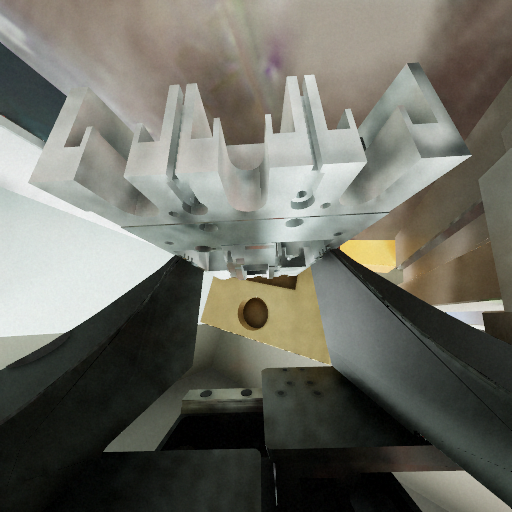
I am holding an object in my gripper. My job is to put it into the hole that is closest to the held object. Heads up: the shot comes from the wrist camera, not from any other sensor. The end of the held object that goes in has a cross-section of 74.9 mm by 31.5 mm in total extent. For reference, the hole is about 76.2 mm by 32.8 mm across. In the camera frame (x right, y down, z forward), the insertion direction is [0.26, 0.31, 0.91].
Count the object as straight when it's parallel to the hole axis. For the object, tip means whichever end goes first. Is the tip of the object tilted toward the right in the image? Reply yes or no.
no

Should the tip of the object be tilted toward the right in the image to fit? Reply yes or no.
yes

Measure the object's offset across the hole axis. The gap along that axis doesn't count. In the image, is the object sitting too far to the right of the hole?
No

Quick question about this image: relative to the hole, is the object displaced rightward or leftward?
It's displaced leftward.

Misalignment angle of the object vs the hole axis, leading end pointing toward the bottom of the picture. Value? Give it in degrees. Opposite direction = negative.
-3

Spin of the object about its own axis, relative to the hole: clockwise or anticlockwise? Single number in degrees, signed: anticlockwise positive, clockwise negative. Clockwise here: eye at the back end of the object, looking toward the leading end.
15

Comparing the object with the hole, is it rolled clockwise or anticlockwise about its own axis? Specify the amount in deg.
Anticlockwise, 15°

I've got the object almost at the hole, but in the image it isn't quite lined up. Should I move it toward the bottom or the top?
bottom
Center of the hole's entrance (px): [262, 268]
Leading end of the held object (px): [257, 262]
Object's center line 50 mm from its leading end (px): [255, 246]
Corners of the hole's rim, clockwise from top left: [235, 250], [300, 258], [295, 290], [227, 276]
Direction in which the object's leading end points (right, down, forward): [0.03, 0.28, 0.96]

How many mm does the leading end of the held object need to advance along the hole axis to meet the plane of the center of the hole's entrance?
Unclear from this far: roughly 4 to 21 mm. A closer look would help.
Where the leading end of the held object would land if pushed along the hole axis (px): [260, 265]
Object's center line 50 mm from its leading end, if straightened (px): [239, 244]
